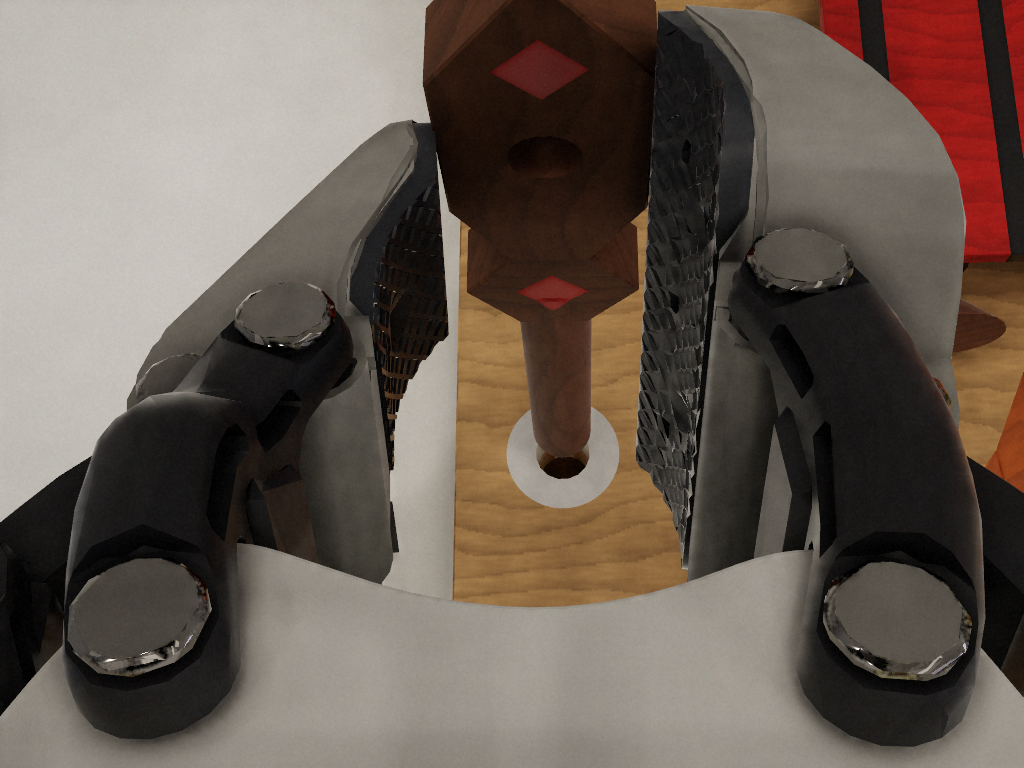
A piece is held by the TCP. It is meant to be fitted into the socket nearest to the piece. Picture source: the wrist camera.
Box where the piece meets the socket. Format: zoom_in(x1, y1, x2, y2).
zoom_in(460, 350, 650, 540)
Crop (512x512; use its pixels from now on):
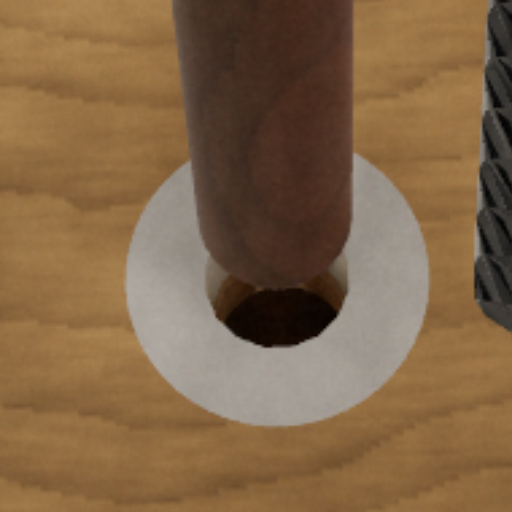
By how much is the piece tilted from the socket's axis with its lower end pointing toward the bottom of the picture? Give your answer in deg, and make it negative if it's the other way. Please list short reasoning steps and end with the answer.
Lower end at x=275, y=233
30 mm back along its center line: x=267, y=76
If it were straight, that would be at x=264, y=104
The difference has a component of 27.5 px toward the top of the picture
At about 14.9 px/mm, that's 27.5 / 14.9 = 1.8 mm
Its top leans asin(1.8 / 30) = 3° that way, so its lower end points toward the bottom of the picture
Answer: 3
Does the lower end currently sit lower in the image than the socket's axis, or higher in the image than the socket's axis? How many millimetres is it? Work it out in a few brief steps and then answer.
Lower end at x=275, y=233, socket at x=276, y=277
Gap along the axis ≈ 22.9 mm
Pushed straight in, it lands at x=283, y=312
Its miss has a component of 34.9 px toward the bottom of the picture
Scale that way ≈ 12.29 px/mm
Offset = 34.9 / 12.29 = 2.8 mm
Answer: lower, 2.8 mm
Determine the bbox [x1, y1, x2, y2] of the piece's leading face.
[210, 171, 341, 295]
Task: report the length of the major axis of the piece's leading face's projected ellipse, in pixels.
132 px
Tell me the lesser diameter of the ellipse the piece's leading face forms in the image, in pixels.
123 px
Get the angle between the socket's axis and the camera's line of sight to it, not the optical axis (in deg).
15°
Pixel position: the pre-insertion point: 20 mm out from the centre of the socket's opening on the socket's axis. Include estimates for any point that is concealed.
x=269, y=206
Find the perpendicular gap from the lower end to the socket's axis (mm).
2.9 mm
